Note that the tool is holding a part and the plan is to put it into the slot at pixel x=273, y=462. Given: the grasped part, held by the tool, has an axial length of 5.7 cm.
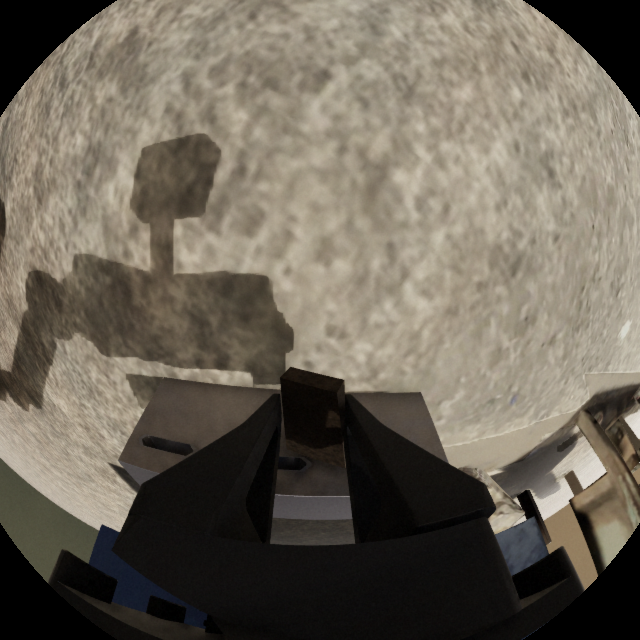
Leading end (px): (315, 458)
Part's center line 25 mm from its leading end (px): (314, 429)
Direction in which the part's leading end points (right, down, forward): [0.00, 0.90, 0.44]
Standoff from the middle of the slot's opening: 0.0050 m
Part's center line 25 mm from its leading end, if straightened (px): (318, 432)
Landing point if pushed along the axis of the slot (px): (314, 463)
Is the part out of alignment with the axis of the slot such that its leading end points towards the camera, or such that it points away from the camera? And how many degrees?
4° towards
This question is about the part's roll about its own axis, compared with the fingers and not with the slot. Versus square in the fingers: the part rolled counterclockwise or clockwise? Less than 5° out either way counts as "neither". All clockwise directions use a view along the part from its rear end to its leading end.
Clockwise
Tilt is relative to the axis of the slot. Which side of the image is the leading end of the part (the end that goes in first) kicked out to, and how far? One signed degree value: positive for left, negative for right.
-4°
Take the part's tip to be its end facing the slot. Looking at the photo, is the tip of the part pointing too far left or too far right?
It's pointing too far right.
